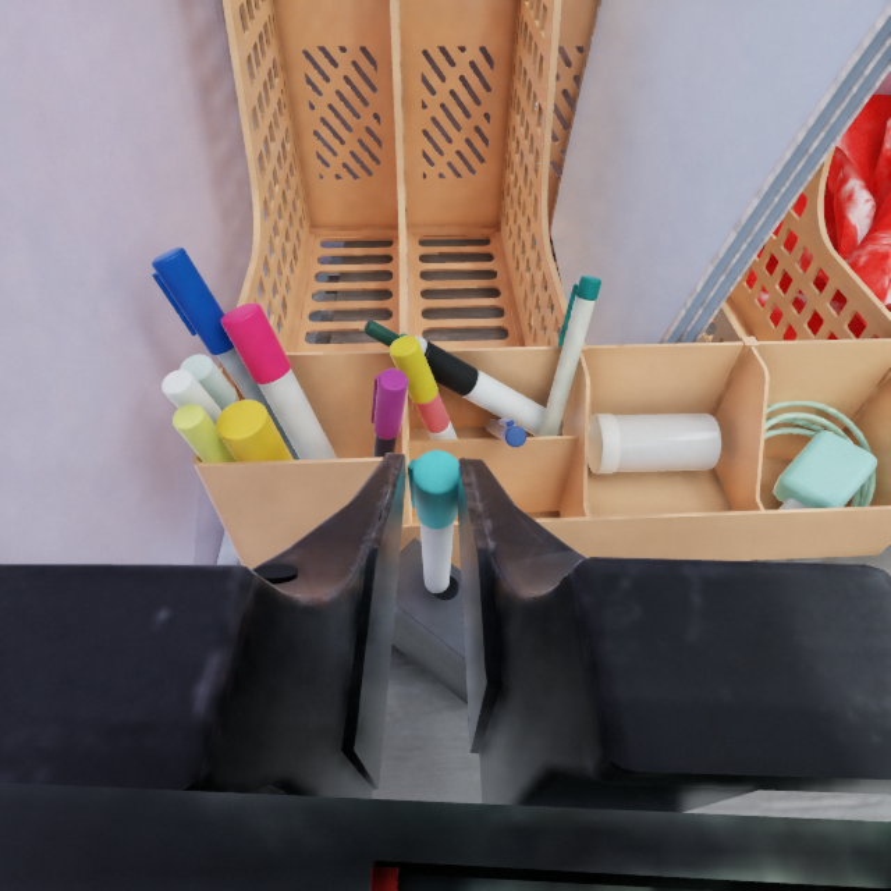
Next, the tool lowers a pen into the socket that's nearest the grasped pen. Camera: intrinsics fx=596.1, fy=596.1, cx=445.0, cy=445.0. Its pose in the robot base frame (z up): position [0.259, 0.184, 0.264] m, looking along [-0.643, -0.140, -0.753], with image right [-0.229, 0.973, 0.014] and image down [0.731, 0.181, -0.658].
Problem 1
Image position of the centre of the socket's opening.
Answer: x=445, y=587
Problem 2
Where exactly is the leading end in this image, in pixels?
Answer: x=436, y=581
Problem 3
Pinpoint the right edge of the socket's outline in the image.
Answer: x=459, y=587
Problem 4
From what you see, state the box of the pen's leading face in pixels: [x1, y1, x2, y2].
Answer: [424, 569, 449, 594]
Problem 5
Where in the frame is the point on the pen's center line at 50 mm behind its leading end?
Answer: x=436, y=543
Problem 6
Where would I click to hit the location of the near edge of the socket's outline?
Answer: x=445, y=600
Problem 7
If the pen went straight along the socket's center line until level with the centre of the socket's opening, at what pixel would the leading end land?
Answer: x=436, y=586
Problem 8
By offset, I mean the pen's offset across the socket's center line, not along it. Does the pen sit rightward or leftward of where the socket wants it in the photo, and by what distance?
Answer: Leftward, 3 mm
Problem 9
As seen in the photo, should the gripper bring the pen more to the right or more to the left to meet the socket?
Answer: It should bring it more to the right.
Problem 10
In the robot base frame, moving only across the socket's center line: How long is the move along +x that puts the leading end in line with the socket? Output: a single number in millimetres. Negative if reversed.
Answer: 0
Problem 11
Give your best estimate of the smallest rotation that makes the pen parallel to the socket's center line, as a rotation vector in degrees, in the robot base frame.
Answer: [3, -14, 0]
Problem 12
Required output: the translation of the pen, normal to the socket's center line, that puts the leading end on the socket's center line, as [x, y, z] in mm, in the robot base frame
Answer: [-0.4, 3.4, 0.0]
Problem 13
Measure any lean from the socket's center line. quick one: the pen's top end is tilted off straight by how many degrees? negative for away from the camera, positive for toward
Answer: +14°
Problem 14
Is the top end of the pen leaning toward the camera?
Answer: Yes
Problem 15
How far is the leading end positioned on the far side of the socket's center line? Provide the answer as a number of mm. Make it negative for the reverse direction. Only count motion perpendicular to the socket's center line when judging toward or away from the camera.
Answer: 0
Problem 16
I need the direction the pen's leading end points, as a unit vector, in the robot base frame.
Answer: [-0.24, -0.06, -0.97]
